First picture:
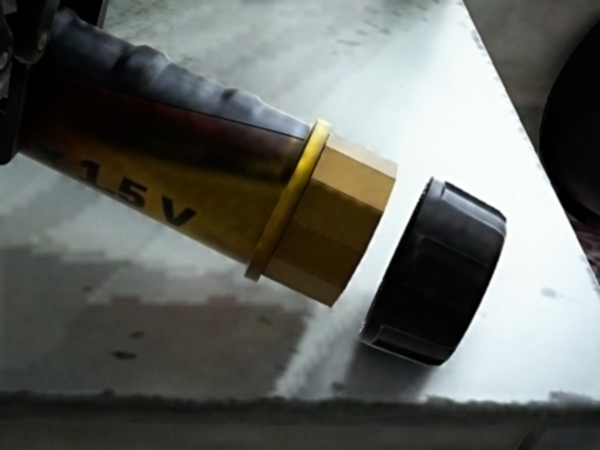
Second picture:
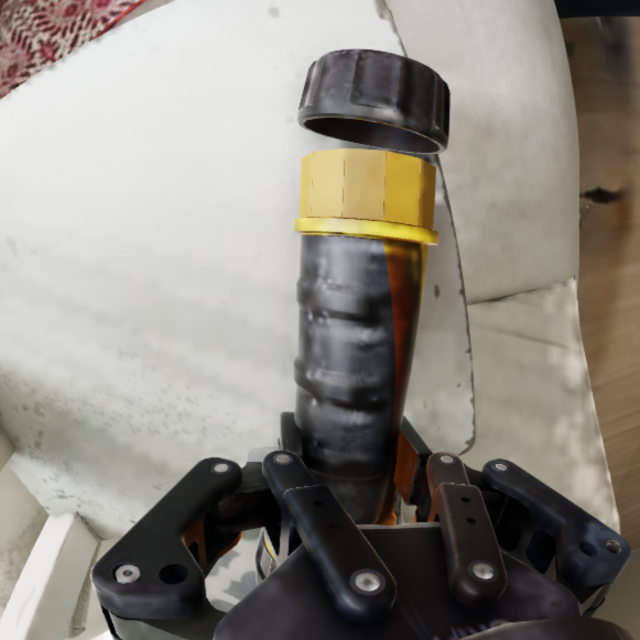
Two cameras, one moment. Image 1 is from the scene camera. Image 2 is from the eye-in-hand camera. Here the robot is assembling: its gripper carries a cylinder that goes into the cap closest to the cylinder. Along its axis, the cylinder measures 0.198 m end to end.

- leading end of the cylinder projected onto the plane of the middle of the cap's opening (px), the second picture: (373, 134)
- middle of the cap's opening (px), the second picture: (371, 135)

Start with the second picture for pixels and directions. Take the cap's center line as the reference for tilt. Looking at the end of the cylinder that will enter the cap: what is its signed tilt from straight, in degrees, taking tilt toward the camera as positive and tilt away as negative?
-5°

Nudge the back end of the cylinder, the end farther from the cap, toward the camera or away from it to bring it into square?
Away from it
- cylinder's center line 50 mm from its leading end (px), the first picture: (204, 161)
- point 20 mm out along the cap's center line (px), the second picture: (363, 189)
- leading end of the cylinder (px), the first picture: (361, 236)
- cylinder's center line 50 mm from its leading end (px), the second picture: (360, 304)
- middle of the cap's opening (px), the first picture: (394, 256)

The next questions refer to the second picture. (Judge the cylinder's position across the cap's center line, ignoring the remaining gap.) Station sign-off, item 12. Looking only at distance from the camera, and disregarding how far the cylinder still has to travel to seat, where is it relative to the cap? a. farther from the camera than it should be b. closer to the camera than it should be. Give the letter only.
b

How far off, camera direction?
2.1 mm too close to the camera.

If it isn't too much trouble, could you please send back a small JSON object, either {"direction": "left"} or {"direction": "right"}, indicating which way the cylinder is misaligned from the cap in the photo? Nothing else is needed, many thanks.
{"direction": "right"}

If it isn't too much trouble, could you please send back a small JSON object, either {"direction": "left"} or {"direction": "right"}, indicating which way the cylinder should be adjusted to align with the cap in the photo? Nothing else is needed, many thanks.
{"direction": "left"}
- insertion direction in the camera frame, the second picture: [0.12, -0.87, -0.48]

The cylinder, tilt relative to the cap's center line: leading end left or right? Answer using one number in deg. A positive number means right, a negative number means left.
-7

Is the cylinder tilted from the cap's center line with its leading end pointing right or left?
left
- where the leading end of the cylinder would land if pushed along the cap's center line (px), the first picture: (396, 251)
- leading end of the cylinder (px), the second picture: (369, 164)
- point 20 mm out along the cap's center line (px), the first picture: (331, 228)

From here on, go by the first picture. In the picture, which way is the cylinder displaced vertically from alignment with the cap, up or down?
Up

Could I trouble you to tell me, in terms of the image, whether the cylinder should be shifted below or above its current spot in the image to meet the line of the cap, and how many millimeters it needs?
Below, 1.5 mm
